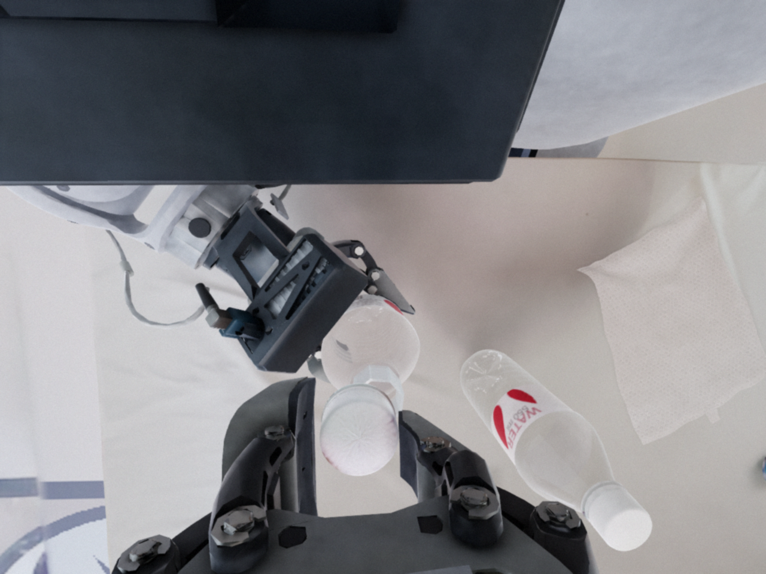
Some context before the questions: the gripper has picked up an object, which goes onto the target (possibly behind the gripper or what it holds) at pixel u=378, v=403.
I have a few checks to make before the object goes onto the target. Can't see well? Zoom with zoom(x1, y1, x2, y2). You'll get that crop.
zoom(270, 340, 430, 500)
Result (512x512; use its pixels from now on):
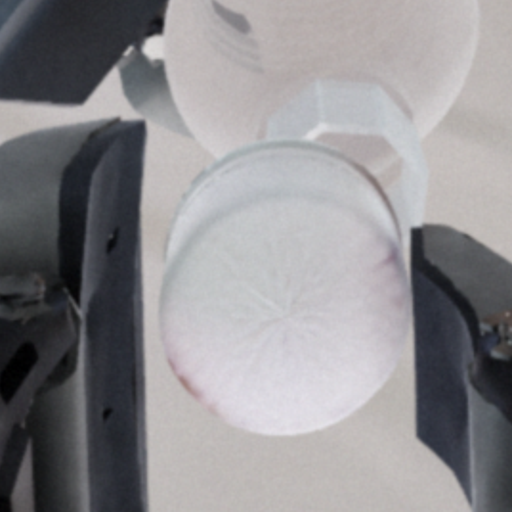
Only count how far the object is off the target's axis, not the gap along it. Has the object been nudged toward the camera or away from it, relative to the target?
Toward it
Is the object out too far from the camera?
No
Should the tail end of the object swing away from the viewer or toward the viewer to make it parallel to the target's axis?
away
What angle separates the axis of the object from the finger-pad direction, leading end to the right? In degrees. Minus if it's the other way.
0
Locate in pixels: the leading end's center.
[284, 254]
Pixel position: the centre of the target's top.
[345, 201]
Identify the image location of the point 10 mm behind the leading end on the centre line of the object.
[284, 286]
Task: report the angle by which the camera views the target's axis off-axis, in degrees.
30
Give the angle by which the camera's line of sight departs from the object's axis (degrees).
24
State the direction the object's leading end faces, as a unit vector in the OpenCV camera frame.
[-0.08, -0.04, 1.00]
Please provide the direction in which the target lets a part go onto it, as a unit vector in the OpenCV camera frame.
[-0.08, -0.18, 0.98]
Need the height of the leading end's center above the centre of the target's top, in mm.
17
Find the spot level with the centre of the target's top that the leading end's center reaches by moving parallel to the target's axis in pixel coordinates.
[282, 193]
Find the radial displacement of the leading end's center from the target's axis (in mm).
10
